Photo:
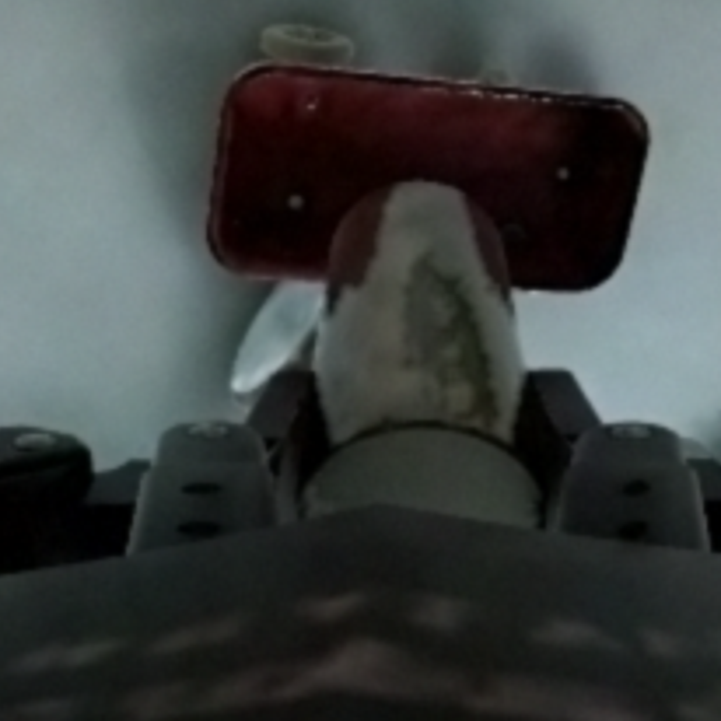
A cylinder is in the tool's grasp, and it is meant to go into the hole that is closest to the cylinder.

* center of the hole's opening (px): [438, 189]
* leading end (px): [416, 261]
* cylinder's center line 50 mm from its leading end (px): [419, 401]
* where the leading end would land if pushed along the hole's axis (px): [376, 196]
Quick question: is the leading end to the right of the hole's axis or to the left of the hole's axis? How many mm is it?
left, 13.8 mm
